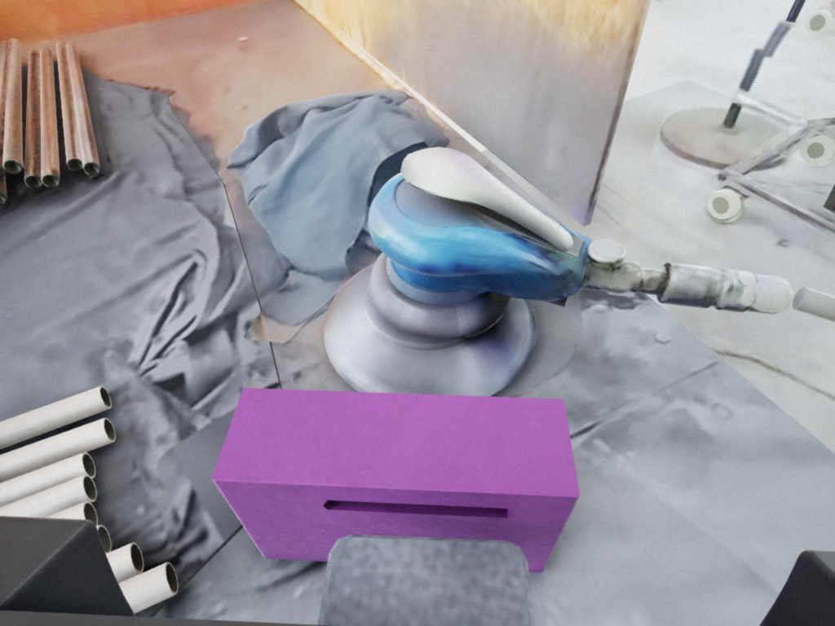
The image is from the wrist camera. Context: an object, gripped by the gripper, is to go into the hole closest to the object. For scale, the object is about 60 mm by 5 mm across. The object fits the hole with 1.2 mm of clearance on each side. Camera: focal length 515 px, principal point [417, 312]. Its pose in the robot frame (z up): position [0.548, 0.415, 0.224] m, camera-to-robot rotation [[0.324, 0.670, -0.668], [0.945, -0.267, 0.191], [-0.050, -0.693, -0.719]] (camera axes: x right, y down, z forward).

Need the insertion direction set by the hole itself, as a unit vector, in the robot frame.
[-0.93, 0.38, 0.00]
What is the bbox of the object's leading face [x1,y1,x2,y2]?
[340, 531, 517, 543]
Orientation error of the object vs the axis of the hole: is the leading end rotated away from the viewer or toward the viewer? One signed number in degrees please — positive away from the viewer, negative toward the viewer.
+2
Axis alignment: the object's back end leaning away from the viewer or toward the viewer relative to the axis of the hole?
toward
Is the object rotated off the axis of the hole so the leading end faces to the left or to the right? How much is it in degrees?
left, 1°
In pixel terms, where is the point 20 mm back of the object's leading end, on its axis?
[426, 608]
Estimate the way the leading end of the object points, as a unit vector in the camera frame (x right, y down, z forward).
[0.04, -0.70, 0.71]
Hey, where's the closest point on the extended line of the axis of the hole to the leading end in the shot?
[414, 540]
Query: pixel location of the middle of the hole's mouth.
[416, 509]
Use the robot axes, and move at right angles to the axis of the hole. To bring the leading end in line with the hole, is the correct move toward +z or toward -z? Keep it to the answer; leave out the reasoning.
-z
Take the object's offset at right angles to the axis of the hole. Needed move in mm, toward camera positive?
-4 mm
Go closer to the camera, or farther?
Farther.
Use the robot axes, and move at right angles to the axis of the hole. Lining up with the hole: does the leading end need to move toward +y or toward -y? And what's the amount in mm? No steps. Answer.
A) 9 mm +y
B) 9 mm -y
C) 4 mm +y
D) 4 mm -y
D
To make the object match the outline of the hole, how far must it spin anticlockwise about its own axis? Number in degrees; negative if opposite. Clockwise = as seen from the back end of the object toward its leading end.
0
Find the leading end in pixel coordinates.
[428, 537]
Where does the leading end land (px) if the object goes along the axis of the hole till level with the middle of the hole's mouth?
[429, 505]
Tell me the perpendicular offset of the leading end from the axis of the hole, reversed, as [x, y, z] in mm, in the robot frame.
[-1.6, -4.0, -3.4]
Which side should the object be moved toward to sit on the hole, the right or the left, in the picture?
left
